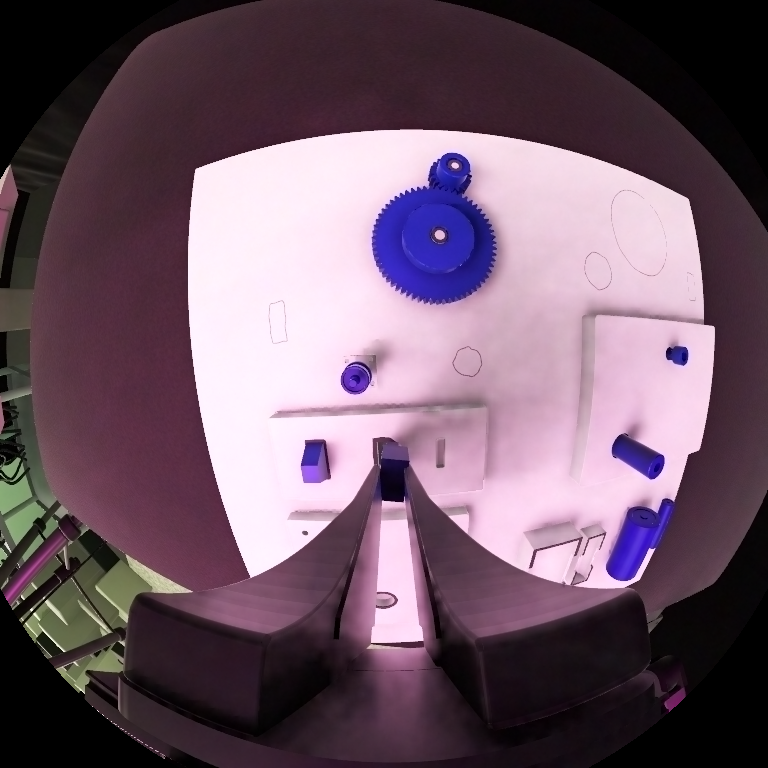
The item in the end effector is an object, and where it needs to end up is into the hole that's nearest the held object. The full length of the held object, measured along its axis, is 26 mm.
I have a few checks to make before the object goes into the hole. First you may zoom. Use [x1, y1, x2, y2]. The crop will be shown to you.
[340, 420, 440, 520]
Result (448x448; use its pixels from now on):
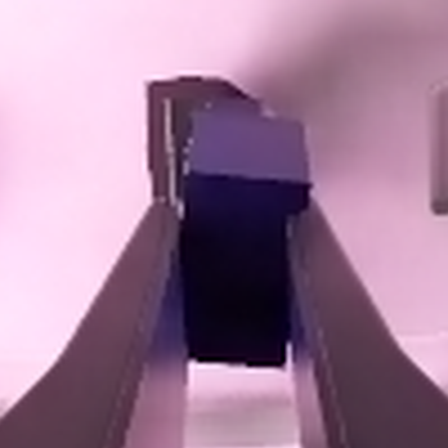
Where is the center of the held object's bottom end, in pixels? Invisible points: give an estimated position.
(237, 165)
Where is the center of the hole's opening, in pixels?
(210, 169)
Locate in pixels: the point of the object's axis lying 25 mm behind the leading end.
(237, 267)
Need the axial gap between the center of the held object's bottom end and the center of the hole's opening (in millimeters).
3.6 mm
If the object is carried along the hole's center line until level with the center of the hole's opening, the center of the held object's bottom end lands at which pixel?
(237, 152)
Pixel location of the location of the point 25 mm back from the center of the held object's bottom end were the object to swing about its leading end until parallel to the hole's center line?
(242, 270)
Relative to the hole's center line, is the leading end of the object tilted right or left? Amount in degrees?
right, 1 degree
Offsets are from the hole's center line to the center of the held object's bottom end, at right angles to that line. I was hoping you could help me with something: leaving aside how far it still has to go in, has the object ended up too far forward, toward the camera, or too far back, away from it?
forward
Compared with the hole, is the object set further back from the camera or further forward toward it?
Further forward
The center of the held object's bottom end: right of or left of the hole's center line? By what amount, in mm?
right, 3.2 mm
